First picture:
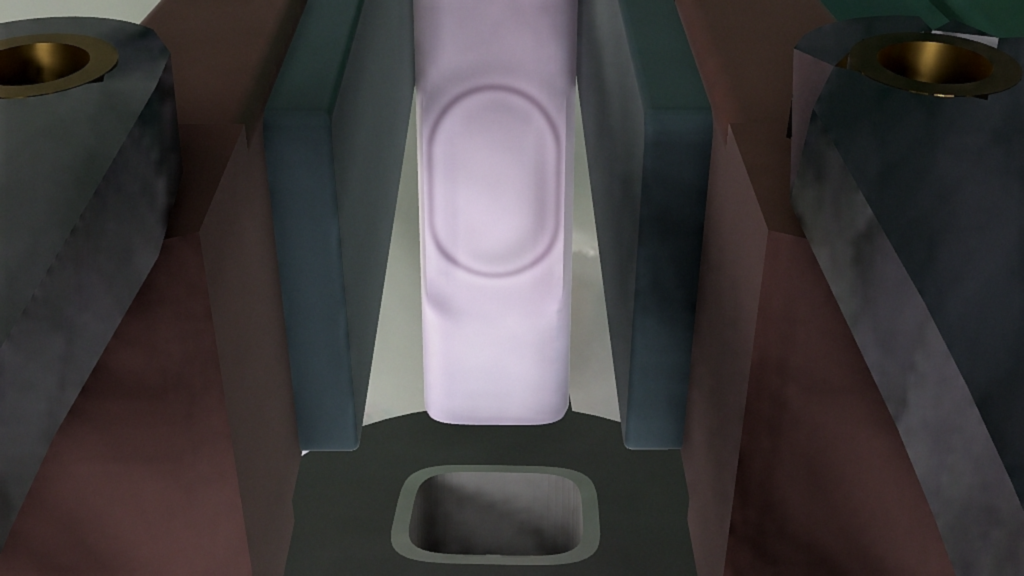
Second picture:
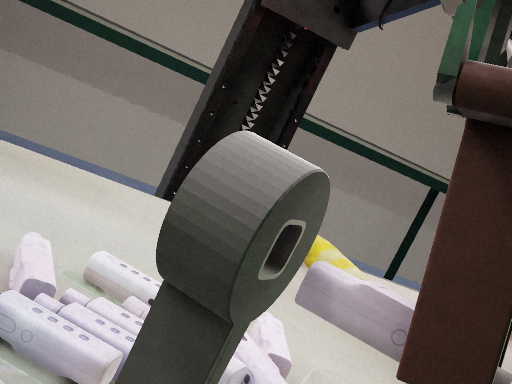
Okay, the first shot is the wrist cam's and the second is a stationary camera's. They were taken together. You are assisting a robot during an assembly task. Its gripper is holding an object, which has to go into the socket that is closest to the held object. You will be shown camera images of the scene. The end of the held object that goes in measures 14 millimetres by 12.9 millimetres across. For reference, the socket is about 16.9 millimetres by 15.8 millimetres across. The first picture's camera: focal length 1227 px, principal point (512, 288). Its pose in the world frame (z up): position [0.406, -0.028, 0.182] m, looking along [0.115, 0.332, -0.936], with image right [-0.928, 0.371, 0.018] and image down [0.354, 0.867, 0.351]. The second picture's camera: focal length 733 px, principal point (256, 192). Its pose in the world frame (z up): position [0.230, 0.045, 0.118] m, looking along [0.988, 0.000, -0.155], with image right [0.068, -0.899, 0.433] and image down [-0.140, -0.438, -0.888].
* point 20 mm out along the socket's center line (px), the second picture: (344, 286)
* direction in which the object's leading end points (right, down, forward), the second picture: [-0.82, -0.43, 0.37]
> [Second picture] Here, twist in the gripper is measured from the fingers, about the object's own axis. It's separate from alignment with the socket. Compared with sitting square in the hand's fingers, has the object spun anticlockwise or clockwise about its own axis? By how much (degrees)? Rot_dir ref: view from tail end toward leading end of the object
1° clockwise
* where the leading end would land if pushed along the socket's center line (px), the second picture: (276, 261)
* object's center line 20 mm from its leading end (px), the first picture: (496, 207)
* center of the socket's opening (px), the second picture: (282, 249)
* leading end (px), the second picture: (308, 280)
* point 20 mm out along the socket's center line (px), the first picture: (496, 325)
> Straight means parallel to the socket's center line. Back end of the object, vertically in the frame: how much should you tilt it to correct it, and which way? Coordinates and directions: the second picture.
2°, down
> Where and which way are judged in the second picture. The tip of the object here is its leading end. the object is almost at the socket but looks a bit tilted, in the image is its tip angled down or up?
its tip is angled down.
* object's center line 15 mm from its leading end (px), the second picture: (356, 307)
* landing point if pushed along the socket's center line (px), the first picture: (497, 492)
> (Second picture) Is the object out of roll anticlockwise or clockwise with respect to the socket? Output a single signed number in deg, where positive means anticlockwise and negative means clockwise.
1
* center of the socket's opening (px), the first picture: (497, 511)
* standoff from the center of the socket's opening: 11 mm
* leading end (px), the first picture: (497, 399)
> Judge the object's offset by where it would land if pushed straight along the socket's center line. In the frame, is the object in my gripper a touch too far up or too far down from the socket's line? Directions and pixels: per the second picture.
down
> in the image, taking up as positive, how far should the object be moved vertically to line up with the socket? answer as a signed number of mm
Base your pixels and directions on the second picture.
+4 mm
